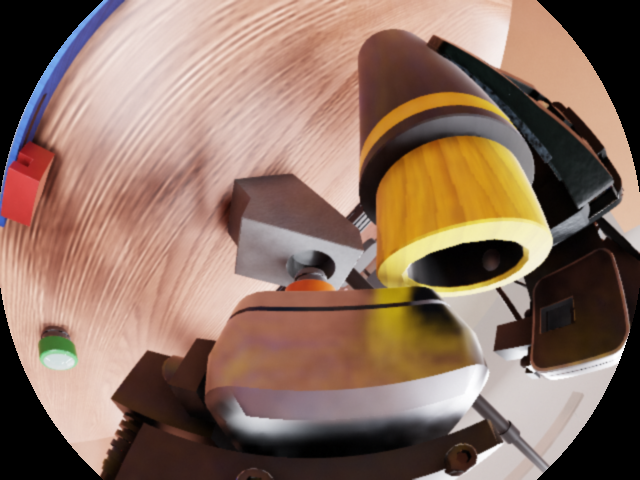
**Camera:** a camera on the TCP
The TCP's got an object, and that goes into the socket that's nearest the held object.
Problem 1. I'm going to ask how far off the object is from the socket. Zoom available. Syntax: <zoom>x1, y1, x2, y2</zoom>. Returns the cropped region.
<zoom>250, 210, 350, 310</zoom>
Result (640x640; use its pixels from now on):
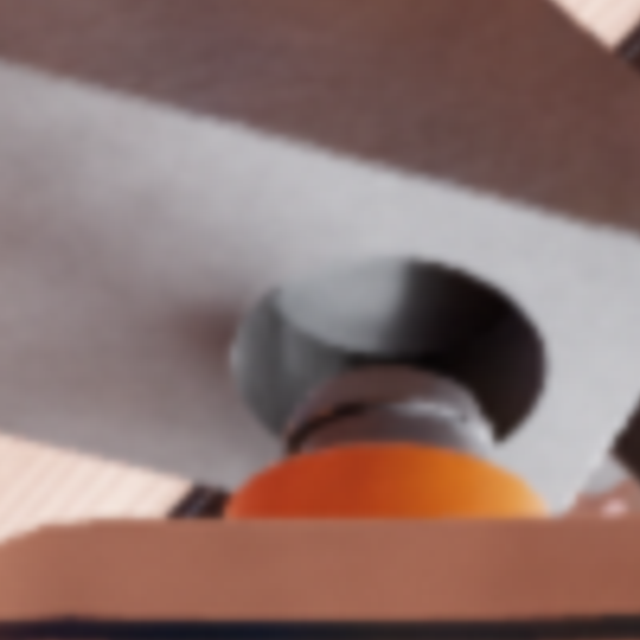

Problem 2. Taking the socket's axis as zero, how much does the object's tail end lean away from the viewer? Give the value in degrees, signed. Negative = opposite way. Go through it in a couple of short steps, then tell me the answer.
If it were straight, the object would be seen about 48° from end-on
It's seen about 57° from end-on
Its tail end leans 57 - 48 = 9° away from the viewer, so its leading end points toward the viewer
Answer: 9

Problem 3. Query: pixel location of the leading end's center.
[389, 414]

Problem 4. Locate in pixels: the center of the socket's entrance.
[389, 373]

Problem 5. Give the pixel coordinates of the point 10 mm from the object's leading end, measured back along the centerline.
[388, 498]

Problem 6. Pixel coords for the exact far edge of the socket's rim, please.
[386, 472]

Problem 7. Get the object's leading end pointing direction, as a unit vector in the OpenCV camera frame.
[-0.01, -0.74, 0.67]

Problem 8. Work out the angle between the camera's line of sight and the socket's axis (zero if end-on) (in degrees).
47 degrees

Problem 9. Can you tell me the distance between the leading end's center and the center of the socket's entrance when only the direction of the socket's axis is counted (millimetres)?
5.7 mm

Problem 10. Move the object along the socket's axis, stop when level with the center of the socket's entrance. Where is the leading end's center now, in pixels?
[390, 373]
